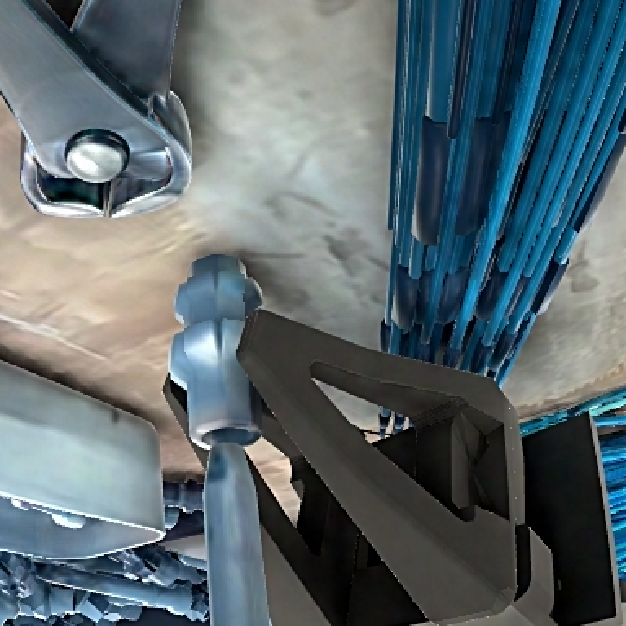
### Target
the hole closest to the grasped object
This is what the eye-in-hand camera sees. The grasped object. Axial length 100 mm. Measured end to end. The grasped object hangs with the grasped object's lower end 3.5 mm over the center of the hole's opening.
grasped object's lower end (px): (226, 449)
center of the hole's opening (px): (226, 437)
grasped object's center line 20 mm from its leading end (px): (233, 545)
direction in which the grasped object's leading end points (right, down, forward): [-0.10, -0.86, 0.50]
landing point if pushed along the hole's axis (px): (224, 433)
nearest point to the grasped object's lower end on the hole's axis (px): (228, 453)
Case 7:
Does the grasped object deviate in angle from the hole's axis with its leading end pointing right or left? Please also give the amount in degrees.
0°
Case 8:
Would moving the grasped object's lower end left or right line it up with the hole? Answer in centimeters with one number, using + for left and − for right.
0.0
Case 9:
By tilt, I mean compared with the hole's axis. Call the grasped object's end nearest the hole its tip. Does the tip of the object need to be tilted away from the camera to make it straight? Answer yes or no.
no
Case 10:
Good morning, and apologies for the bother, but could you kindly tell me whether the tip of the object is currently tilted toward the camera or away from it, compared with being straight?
Away
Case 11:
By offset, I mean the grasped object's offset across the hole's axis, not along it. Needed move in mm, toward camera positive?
-2 mm
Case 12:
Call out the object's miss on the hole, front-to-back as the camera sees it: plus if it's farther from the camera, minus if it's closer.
-2 mm
